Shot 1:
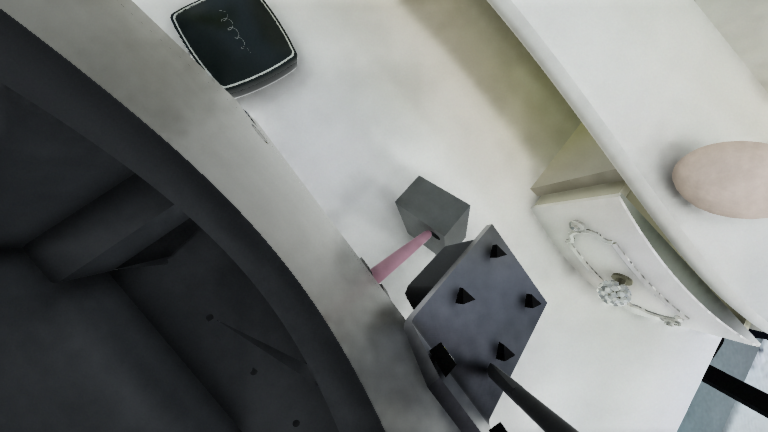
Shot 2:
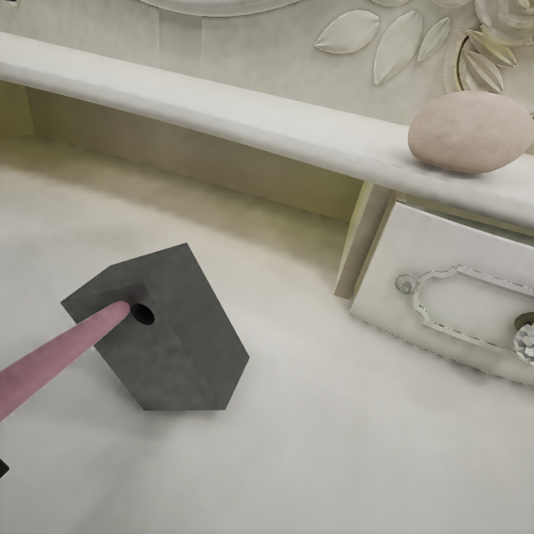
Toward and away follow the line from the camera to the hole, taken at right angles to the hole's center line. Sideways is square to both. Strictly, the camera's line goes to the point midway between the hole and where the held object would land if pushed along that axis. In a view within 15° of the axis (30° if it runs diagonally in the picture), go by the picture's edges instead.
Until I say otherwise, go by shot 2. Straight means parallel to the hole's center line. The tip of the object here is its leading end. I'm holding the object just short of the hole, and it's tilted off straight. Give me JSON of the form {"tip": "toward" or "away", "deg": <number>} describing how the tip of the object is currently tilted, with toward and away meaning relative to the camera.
{"tip": "toward", "deg": 8}
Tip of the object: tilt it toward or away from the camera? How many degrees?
Away, 8°
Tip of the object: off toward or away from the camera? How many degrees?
Toward, 8°
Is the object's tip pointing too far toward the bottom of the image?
Yes
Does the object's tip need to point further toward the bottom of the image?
No
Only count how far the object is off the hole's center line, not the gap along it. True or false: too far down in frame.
False
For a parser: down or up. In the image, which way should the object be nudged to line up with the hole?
down
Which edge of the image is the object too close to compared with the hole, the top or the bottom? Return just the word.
top
